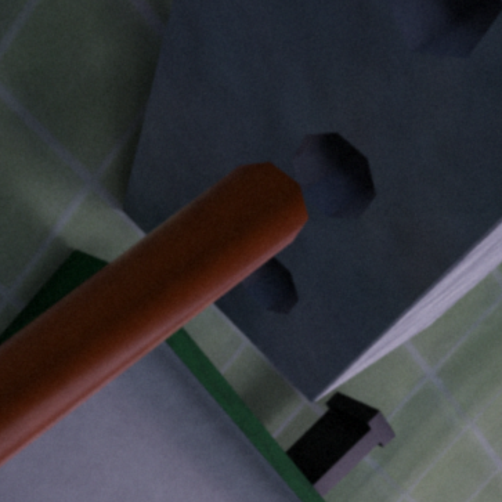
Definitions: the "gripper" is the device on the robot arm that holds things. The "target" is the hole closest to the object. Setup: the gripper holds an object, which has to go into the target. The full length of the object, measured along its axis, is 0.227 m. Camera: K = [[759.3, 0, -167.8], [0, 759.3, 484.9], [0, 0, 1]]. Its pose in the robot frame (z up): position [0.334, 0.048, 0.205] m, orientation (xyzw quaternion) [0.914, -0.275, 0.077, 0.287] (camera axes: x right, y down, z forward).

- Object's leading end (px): [267, 202]
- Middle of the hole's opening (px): [332, 176]
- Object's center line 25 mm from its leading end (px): [166, 279]
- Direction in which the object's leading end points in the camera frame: [0.79, -0.60, 0.10]
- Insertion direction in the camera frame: [0.83, -0.56, -0.03]
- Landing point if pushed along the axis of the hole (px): [360, 139]
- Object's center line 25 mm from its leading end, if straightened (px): [154, 279]
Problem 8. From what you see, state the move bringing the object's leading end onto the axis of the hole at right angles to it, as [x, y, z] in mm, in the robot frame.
[0.2, -9.0, -7.4]
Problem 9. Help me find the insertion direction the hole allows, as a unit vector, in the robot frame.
[1.00, 0.02, 0.00]
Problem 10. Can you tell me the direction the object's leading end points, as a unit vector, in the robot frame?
[0.99, -0.01, -0.14]
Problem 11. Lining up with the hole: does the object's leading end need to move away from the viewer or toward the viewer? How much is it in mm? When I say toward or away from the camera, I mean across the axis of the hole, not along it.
Away, 11.3 mm
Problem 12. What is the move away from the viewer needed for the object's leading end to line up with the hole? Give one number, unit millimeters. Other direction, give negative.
11.3
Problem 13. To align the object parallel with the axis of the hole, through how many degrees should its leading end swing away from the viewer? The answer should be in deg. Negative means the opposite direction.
-8
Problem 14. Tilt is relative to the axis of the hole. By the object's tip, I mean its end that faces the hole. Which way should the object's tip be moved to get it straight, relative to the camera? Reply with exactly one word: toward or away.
toward
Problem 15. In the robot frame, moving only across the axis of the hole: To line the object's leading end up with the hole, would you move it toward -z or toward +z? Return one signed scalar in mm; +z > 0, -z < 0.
-7.4
